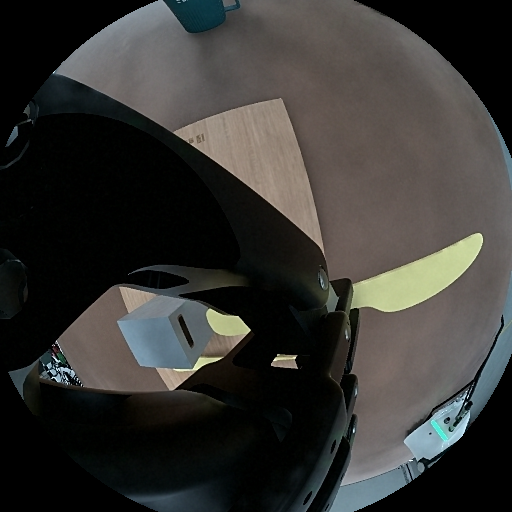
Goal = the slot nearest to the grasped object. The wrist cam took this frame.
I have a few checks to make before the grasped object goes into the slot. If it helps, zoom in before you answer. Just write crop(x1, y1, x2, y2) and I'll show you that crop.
crop(160, 240, 280, 360)
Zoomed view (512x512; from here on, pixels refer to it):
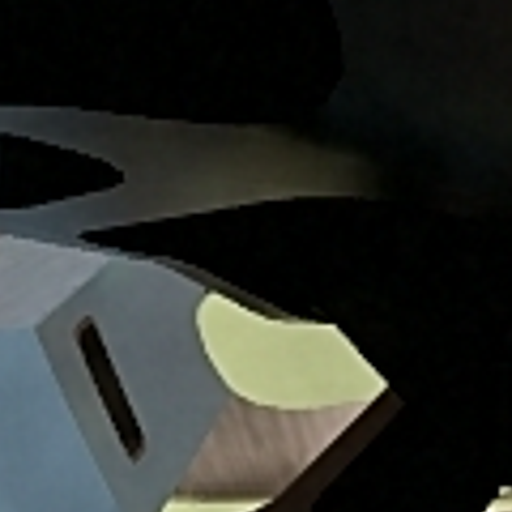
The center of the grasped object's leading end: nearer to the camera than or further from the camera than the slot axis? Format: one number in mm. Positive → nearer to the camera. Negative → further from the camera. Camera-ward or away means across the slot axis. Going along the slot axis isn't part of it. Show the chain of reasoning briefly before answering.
Leading end at [211, 352], slot at [111, 391]
Gap along the axis ≈ 25.5 mm
Pushed straight in, it lands at [81, 367]
Its miss has a component of 26.4 px nearer to the camera
Scale that way ≈ 3.19 px/mm
Offset = 26.4 / 3.19 = 8.3 mm
So: 8.3
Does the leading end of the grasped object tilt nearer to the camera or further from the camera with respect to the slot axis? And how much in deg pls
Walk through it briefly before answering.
If it were straight, the grasped object would be seen about 63° from end-on
It's seen about 48° from end-on
Its back end leans 63 - 48 = 15° nearer to the camera, so its leading end points further from the camera
So: 15° further
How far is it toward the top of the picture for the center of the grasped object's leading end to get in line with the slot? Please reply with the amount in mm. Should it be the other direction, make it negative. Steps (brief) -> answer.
Leading end at [211, 352], slot at [111, 391]
Gap along the axis ≈ 25.5 mm
Pushed straight in, it lands at [81, 367]
Its miss has a component of 27.1 px toward the top of the picture
Scale that way ≈ 5.65 px/mm
Offset = 27.1 / 5.65 = 4.8 mm
So: -4.8
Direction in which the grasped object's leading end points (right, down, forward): [-0.87, 0.29, 0.40]
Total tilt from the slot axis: 16°
